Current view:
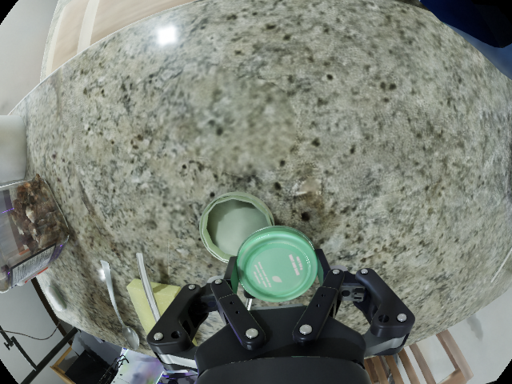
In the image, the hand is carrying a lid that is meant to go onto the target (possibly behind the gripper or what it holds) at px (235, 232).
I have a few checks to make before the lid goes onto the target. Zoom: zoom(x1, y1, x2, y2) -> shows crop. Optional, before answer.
zoom(130, 154, 360, 384)
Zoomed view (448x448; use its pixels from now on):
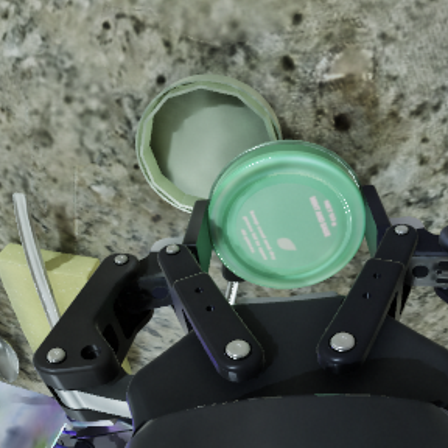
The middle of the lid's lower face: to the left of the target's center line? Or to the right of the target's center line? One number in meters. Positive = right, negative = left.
0.0399
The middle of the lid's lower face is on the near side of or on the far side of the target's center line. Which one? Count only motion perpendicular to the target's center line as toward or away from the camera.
far side
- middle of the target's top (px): [206, 154]
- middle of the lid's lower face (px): [286, 213]
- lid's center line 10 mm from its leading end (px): [286, 224]
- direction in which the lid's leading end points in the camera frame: [0.07, -0.18, 0.98]
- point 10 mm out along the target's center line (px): [202, 163]
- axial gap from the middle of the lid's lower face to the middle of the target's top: 0.0031 m
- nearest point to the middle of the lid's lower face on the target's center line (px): [205, 156]
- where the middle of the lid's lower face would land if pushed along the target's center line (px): [286, 209]
